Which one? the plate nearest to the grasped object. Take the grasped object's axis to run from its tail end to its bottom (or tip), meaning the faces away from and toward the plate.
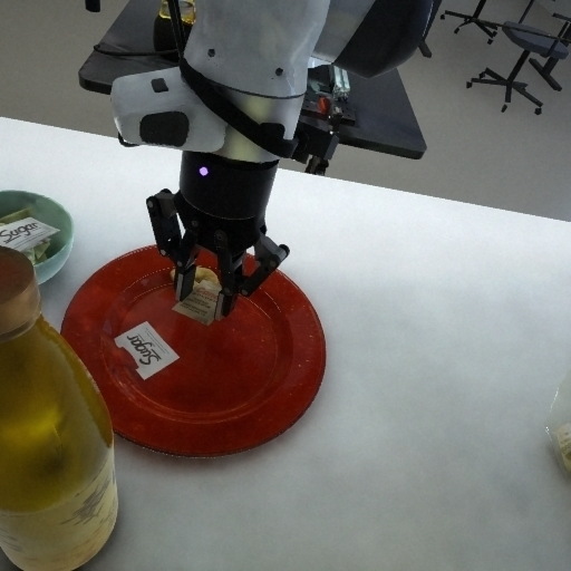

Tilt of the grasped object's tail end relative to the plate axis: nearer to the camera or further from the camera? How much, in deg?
further, 8 deg

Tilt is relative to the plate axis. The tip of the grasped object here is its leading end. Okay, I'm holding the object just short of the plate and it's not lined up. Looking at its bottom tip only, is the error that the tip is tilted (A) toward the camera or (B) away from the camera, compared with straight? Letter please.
A

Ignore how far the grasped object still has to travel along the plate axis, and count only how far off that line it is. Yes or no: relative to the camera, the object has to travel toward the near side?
Yes

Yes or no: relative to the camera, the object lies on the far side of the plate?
Yes

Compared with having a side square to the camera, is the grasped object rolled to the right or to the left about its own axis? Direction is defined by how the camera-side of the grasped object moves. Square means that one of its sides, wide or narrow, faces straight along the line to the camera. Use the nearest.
left

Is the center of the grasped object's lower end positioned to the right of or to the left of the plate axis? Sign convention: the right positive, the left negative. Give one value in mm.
+0.2
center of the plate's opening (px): (201, 330)
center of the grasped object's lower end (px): (206, 301)
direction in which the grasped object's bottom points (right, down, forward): [-0.23, 0.76, 0.61]
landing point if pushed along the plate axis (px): (204, 313)
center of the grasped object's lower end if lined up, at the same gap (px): (203, 318)
